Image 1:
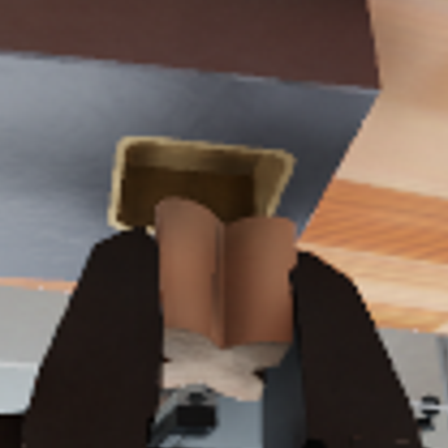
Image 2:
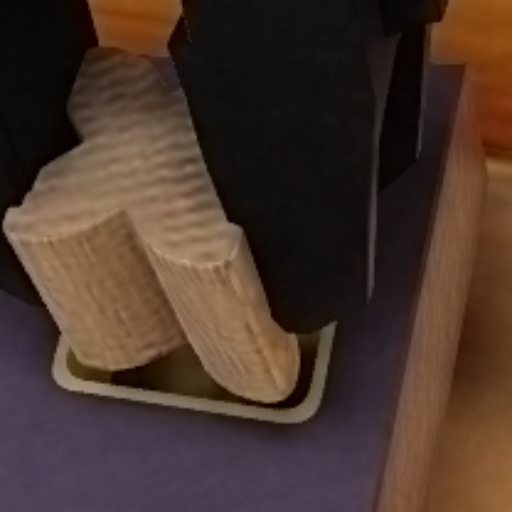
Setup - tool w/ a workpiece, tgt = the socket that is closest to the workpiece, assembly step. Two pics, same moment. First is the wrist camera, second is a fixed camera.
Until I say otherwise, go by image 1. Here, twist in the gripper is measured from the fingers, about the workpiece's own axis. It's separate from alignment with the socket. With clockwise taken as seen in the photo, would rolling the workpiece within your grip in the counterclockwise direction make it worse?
No
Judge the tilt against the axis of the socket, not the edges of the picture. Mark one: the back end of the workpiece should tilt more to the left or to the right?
right
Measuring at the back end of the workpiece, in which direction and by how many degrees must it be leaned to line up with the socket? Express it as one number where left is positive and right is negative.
-2°
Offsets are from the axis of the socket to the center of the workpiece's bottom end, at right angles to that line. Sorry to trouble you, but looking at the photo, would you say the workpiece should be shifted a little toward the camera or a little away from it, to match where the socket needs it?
toward
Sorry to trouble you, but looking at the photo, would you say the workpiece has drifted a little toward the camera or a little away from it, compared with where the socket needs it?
away
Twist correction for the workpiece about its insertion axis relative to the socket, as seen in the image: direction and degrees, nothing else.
counterclockwise 5°
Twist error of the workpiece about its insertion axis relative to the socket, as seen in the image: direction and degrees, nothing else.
clockwise 5°
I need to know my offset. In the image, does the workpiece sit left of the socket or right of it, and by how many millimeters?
Right of it, 3 mm
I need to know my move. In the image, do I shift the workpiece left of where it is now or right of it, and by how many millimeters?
Left of it, 3 mm
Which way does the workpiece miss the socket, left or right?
right
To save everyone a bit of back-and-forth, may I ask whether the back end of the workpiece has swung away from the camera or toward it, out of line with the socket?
Toward
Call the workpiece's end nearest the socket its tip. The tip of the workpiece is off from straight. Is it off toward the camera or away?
away
